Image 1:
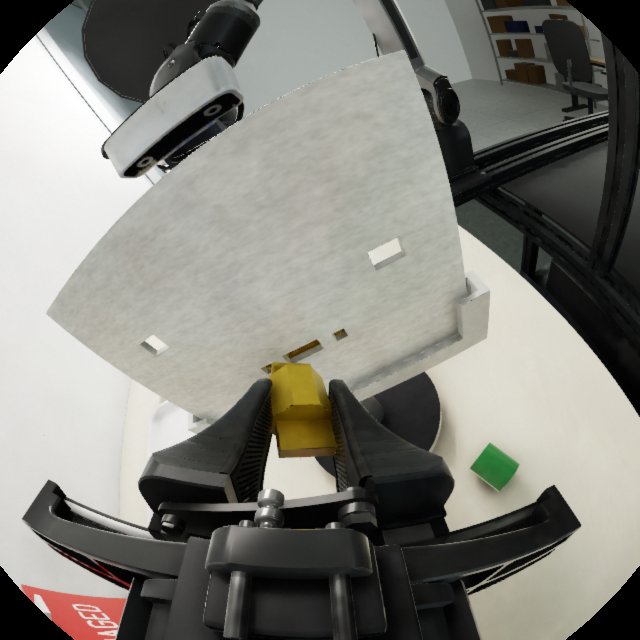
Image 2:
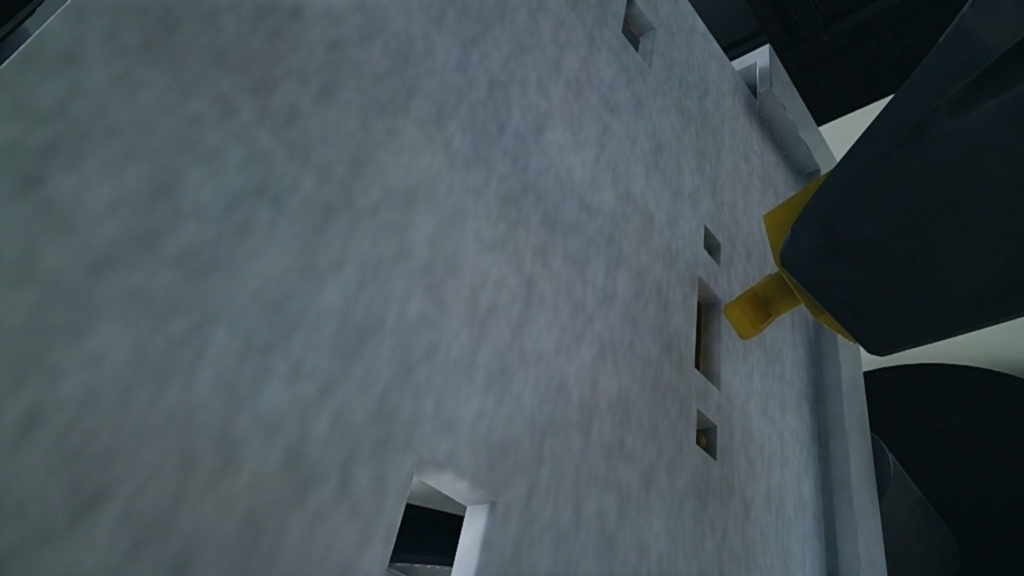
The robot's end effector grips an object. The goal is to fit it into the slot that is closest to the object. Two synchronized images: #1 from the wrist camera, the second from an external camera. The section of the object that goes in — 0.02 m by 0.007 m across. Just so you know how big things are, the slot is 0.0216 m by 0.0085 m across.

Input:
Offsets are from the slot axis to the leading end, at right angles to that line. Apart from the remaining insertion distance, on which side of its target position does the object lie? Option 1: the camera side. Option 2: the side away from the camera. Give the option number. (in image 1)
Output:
1
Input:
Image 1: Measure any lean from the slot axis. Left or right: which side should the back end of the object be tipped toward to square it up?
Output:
Left
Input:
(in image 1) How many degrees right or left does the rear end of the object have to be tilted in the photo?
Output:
2° left.
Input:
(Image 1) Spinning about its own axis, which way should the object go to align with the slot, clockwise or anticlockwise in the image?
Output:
It should go anticlockwise.
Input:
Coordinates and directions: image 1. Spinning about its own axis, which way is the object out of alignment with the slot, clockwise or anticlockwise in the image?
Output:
It's out clockwise.
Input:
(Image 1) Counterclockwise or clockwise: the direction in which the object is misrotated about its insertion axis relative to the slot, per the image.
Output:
clockwise
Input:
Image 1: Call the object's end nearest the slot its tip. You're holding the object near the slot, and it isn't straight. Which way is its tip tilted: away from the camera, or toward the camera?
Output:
away
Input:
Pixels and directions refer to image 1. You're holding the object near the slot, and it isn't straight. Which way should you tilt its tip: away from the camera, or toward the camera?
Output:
toward
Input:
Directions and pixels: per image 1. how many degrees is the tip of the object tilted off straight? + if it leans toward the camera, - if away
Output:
-14°
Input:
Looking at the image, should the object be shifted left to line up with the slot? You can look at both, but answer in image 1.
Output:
No
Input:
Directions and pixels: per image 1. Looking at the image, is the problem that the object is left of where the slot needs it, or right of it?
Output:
It's left of it.
